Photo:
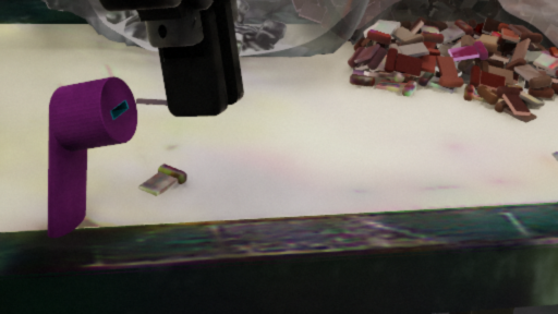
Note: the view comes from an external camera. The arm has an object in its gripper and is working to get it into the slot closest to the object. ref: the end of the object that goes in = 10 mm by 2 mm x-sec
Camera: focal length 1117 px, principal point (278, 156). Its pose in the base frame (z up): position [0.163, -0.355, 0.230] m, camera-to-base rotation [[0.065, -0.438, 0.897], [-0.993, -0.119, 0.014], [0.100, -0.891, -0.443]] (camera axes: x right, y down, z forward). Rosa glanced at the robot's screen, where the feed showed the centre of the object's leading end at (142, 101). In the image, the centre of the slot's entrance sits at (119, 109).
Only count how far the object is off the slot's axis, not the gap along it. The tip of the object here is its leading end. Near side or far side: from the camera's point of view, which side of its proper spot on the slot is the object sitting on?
Far side
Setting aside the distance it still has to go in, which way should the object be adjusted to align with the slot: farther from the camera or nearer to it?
Nearer
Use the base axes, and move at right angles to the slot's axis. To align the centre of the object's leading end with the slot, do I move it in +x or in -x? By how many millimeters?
5 mm -x
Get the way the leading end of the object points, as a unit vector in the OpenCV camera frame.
[-0.92, -0.07, 0.38]
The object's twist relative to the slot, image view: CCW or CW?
CW
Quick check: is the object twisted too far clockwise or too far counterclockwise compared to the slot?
clockwise
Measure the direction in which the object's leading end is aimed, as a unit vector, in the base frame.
[0.31, 0.93, -0.20]
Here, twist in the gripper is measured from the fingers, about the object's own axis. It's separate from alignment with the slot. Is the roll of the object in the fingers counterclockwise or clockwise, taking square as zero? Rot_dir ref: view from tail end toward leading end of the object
clockwise
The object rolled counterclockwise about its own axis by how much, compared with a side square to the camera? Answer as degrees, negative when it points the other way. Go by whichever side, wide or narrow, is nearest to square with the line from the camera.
-2
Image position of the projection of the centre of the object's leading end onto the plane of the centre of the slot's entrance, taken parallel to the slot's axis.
(125, 104)
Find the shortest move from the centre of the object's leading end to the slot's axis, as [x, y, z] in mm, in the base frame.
[-4.7, 1.3, -0.2]
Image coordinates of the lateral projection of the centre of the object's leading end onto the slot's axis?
(137, 106)
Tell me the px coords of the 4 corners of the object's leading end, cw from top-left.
(136, 98), (149, 99), (149, 105), (136, 103)
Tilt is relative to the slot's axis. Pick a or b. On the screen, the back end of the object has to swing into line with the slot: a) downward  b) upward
b
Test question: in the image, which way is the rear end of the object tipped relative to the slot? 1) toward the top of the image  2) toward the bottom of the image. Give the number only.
2
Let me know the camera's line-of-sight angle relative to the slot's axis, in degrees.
58
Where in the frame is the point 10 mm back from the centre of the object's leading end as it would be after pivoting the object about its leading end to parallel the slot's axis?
(165, 97)
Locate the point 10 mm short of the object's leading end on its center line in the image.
(166, 103)
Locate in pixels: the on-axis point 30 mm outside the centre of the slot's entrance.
(189, 97)
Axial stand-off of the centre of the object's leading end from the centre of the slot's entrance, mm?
8 mm
